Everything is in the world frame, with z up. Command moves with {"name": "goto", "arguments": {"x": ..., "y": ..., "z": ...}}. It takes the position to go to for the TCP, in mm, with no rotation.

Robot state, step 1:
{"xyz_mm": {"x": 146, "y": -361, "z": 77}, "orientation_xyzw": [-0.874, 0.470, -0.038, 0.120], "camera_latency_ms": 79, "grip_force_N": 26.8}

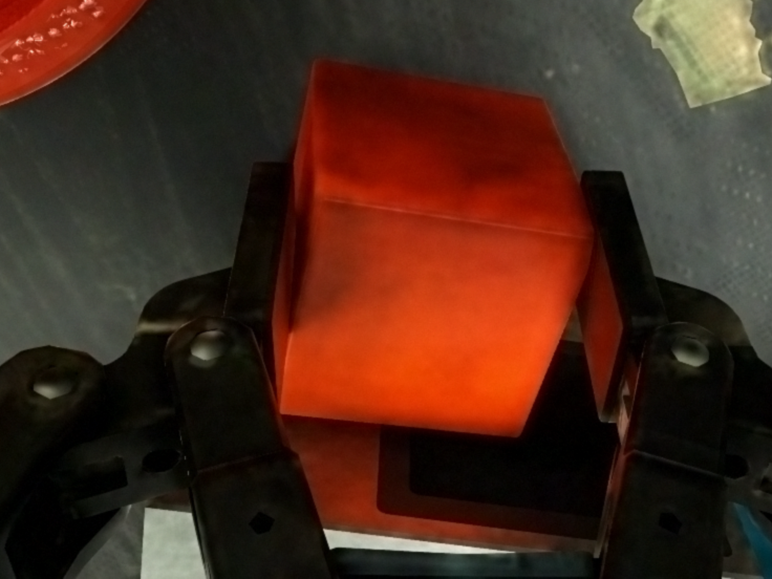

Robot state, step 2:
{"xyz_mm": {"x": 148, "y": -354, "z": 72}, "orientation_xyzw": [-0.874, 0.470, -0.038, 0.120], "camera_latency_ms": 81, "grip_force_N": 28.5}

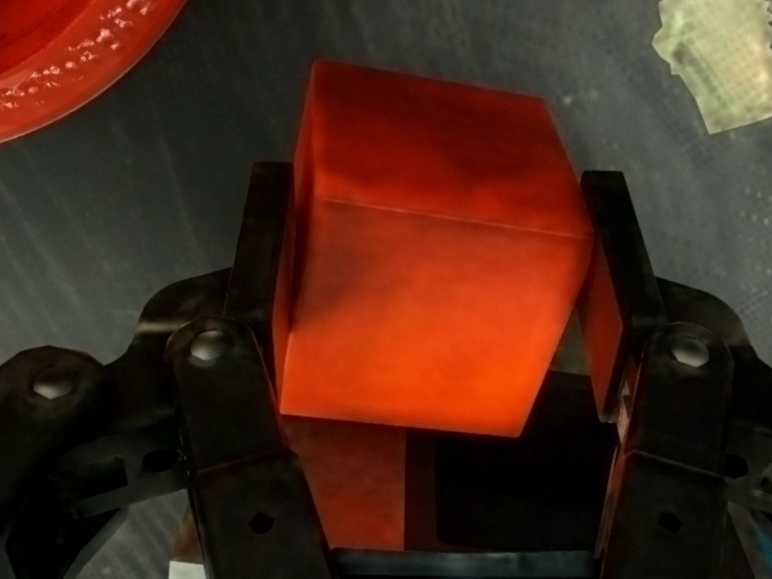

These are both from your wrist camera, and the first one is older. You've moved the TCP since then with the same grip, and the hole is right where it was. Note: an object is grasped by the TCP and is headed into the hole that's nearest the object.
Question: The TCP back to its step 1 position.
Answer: {"name": "goto", "arguments": {"x": 146, "y": -361, "z": 77}}

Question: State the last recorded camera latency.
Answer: 81 ms
